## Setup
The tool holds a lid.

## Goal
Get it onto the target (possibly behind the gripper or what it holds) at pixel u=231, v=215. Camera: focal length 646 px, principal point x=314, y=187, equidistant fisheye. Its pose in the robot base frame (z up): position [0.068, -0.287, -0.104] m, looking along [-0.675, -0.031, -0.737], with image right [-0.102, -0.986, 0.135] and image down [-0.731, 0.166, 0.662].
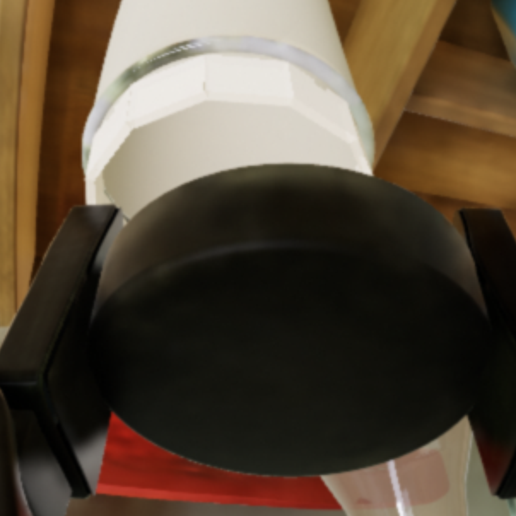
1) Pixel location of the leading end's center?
x=289, y=310
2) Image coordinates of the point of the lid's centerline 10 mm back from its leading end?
x=290, y=370
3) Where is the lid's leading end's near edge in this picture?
x=281, y=157
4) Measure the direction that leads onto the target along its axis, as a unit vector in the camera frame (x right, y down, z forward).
[-0.13, -0.66, 0.74]
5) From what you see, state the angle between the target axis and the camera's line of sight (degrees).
44.0°
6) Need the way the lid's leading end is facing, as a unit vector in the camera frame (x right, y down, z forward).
[-0.04, -0.63, 0.78]
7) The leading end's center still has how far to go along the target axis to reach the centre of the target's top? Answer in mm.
17.0 mm
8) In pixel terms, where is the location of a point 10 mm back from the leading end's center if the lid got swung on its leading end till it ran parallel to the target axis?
x=298, y=372
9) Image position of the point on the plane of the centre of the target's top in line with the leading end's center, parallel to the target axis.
x=277, y=222
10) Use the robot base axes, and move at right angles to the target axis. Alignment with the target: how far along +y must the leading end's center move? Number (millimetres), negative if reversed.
+6.5
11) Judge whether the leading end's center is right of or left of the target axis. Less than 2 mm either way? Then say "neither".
Right
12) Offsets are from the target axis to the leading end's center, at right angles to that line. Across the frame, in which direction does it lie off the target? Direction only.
right
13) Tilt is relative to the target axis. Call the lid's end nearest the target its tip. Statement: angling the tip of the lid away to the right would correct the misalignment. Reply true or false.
false
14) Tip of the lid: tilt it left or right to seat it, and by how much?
Left by 5.5°
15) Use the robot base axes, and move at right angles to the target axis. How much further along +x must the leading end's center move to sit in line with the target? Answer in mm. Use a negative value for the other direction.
+2.9
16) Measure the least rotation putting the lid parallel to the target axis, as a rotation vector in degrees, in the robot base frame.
[5, -4, 0]
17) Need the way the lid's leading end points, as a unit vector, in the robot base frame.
[-0.06, -0.09, -0.99]
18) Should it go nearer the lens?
Yes
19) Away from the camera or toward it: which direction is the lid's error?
Away from the camera.
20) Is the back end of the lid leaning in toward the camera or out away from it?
toward
